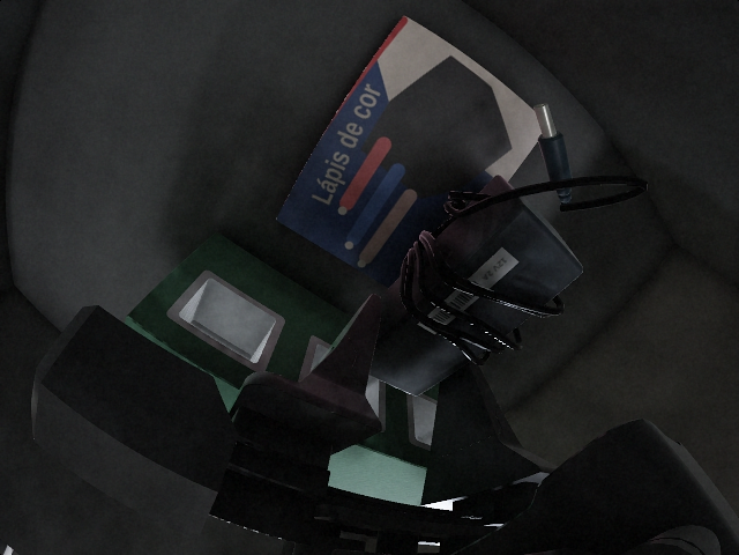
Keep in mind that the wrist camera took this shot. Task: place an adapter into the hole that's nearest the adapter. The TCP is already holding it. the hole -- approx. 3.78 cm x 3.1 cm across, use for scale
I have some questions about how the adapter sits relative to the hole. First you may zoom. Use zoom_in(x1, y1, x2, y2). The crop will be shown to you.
zoom_in(220, 125, 650, 555)
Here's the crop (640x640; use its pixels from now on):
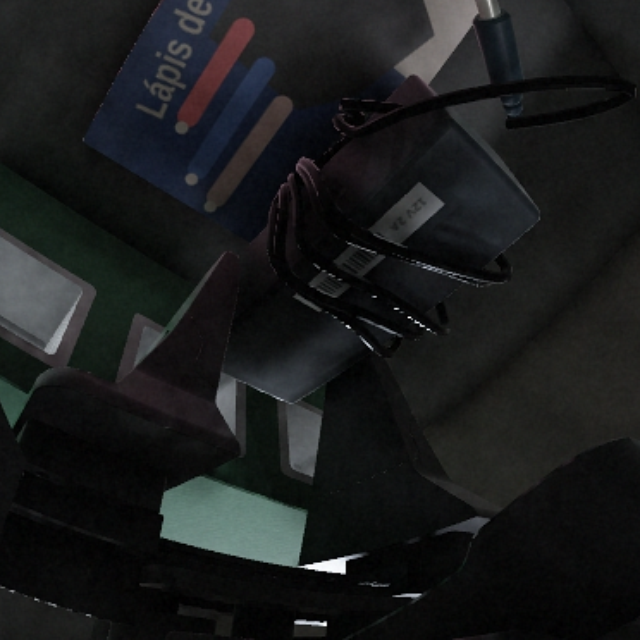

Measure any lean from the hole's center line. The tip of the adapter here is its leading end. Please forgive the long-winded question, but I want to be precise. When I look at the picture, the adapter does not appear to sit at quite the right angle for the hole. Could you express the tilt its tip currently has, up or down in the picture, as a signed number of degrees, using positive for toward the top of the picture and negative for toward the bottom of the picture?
+2.8°

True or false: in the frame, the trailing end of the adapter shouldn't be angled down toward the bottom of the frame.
True

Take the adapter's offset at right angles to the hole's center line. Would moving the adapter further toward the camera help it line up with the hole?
Yes

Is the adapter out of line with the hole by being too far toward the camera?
No

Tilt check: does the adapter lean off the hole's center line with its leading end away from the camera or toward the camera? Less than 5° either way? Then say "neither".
Away
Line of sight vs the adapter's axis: 49.8°
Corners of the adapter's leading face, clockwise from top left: (205, 288), (292, 335), (292, 407), (191, 360)
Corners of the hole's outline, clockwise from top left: (144, 324), (236, 374), (234, 445), (126, 395)
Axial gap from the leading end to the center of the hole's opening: 1.81 cm
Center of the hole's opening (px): (187, 384)
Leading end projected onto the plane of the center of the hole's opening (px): (214, 377)
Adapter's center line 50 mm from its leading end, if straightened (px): (359, 239)

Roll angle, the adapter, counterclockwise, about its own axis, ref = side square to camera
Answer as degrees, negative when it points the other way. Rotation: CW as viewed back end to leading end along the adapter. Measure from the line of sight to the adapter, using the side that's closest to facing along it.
34.2
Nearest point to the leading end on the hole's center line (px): (221, 352)
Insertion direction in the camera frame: [-0.59, 0.69, 0.42]
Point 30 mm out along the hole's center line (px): (246, 329)
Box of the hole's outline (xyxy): [126, 324, 236, 445]
